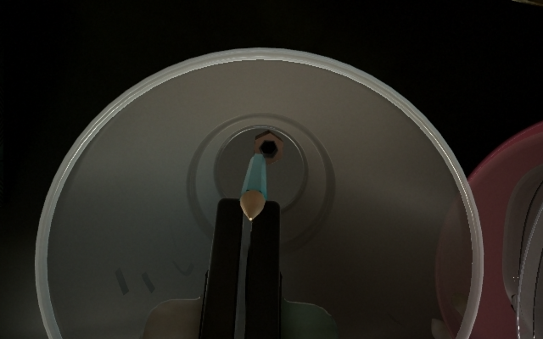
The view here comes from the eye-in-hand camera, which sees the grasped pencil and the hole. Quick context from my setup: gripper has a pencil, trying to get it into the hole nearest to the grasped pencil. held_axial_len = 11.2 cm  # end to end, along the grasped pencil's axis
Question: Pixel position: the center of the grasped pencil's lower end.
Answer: (257, 160)
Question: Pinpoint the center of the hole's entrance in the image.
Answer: (268, 149)
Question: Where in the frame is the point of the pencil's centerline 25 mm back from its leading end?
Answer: (257, 168)
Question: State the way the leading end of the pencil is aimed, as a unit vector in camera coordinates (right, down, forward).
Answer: [-0.03, -0.16, 0.99]
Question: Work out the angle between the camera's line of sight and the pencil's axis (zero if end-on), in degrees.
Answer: 8
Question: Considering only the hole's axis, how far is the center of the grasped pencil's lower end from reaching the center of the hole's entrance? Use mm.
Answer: Can't tell exactly from nearly end-on: about 13 to 37 mm. A look from the side would help.
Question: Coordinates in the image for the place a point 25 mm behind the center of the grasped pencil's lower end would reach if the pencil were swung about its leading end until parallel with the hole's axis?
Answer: (257, 167)
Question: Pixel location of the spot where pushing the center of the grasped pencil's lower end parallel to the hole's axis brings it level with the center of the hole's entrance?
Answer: (258, 154)
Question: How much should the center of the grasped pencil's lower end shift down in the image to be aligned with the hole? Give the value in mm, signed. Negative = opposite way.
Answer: -3.0
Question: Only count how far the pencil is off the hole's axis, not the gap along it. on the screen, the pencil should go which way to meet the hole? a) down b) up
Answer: b
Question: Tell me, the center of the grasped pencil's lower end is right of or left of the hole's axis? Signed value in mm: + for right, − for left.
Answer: -5.6
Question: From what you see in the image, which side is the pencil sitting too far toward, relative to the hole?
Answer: The left
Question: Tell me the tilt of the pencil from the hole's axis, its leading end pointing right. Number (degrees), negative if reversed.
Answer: 0
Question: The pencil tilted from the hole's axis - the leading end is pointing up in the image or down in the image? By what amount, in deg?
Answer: 1° up
